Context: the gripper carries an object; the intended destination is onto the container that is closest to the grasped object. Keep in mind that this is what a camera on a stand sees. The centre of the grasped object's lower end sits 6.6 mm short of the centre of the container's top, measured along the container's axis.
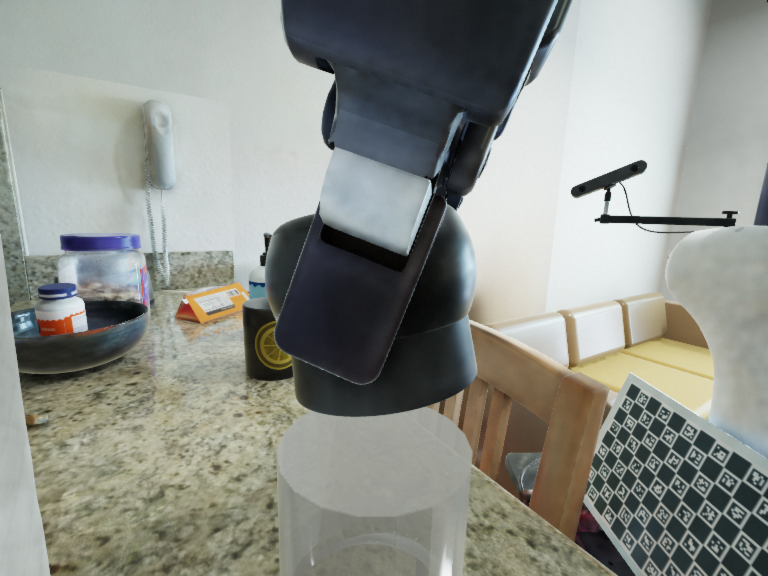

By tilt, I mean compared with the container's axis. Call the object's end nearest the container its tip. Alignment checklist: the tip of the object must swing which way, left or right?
left
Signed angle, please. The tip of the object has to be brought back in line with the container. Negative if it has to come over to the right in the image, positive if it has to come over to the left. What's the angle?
9.5°
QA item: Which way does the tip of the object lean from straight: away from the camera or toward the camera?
The tip leans 5.5° toward the camera.
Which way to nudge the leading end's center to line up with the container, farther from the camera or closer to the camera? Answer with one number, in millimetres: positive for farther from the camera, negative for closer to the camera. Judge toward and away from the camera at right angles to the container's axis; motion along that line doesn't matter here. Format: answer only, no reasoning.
-19.4
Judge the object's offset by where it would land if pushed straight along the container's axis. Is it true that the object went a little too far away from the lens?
Yes
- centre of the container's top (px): (375, 441)
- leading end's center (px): (386, 377)
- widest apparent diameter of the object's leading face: 183 px
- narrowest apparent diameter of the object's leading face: 62 px
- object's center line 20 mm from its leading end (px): (375, 303)
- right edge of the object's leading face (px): (474, 365)
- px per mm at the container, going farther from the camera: 2.7
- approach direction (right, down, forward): [-0.03, 0.98, 0.19]
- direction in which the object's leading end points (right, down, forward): [0.14, 0.99, 0.09]
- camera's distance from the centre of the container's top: 8.9 cm
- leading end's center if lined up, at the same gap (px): (376, 414)
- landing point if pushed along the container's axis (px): (385, 399)
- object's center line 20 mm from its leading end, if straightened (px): (388, 304)
